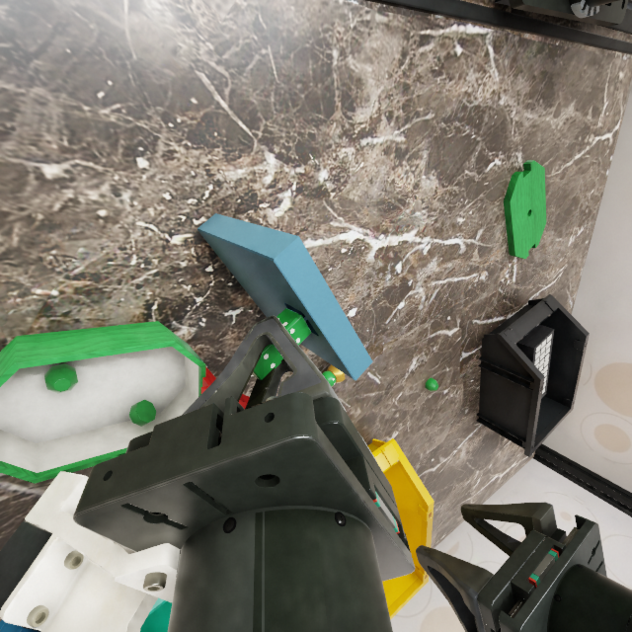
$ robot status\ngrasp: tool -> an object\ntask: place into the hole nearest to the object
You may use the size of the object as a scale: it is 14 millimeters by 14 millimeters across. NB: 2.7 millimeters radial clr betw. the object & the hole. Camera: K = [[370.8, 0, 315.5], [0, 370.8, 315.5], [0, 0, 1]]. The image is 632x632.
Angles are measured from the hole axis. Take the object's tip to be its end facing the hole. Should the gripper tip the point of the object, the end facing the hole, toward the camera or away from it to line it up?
Toward the camera
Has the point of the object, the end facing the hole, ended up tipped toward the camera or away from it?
Away from it
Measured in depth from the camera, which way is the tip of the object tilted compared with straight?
Away from the camera
